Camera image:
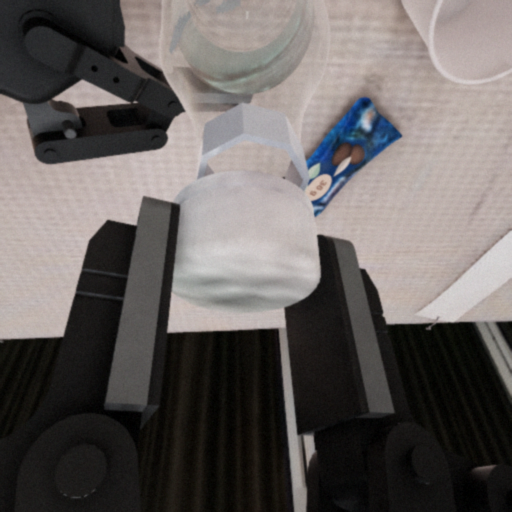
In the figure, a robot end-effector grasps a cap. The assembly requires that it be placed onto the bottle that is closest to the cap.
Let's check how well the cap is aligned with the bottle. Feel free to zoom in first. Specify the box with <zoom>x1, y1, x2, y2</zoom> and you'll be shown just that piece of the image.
<zoom>100, 60, 360, 320</zoom>
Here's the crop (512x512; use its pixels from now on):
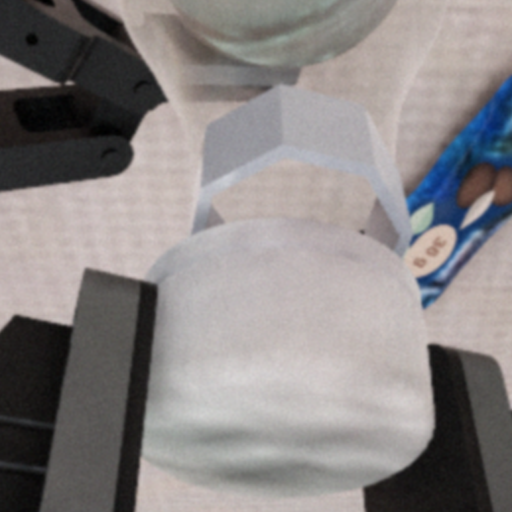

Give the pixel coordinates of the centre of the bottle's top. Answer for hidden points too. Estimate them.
(298, 248)

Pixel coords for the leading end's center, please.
(281, 311)

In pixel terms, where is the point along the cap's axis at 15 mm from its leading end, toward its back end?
(280, 431)

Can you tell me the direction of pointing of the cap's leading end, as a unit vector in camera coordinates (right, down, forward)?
[-0.01, -0.87, 0.49]

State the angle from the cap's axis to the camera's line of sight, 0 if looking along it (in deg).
55°

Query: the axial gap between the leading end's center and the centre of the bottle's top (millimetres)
6.0 mm

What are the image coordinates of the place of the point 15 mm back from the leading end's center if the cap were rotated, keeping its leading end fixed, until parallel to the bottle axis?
(283, 412)

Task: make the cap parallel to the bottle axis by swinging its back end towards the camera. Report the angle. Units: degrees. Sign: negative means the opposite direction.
13

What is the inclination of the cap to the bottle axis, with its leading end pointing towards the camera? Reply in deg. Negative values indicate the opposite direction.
13

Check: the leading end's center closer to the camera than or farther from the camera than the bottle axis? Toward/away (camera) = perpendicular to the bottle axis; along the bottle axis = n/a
Farther

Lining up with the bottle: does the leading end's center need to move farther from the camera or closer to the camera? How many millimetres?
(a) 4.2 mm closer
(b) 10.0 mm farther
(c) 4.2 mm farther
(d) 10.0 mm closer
a
